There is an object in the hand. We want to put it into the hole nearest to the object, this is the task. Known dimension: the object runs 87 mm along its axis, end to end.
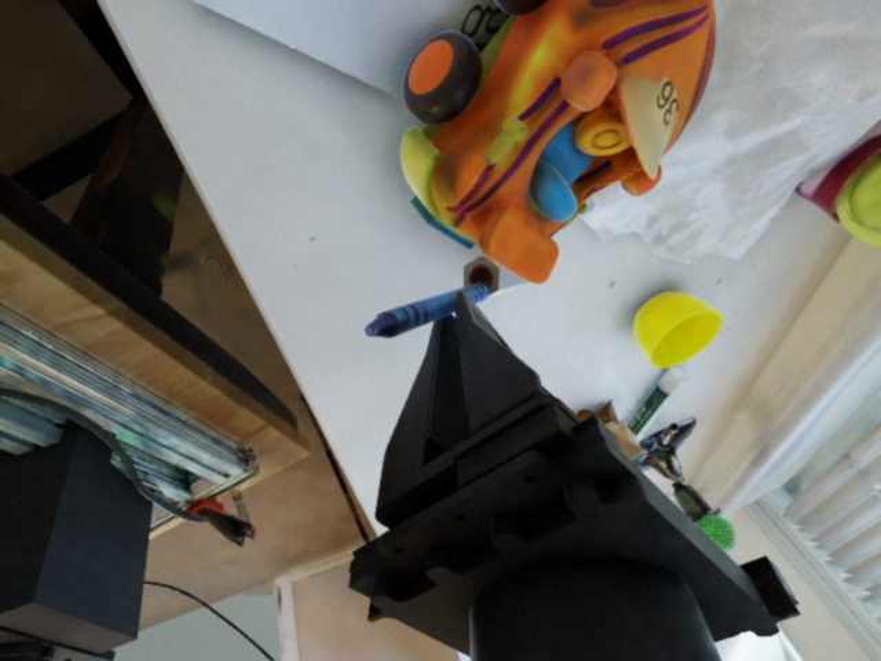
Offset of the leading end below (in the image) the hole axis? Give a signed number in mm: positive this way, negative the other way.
+6.3
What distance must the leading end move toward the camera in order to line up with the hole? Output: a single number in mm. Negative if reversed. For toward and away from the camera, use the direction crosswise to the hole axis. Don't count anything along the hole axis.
+1.1
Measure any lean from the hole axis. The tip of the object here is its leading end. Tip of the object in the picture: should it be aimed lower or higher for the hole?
lower
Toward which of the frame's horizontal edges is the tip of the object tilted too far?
Toward the top edge
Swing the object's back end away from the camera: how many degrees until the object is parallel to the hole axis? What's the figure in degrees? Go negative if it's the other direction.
+1.1
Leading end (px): [479, 292]
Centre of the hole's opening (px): [480, 278]
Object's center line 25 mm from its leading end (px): [457, 300]
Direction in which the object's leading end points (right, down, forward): [0.45, -0.20, 0.87]
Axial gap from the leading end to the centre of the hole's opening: 2.1 mm
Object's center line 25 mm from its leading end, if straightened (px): [455, 298]
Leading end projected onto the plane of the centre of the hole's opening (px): [481, 291]
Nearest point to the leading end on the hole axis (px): [479, 278]
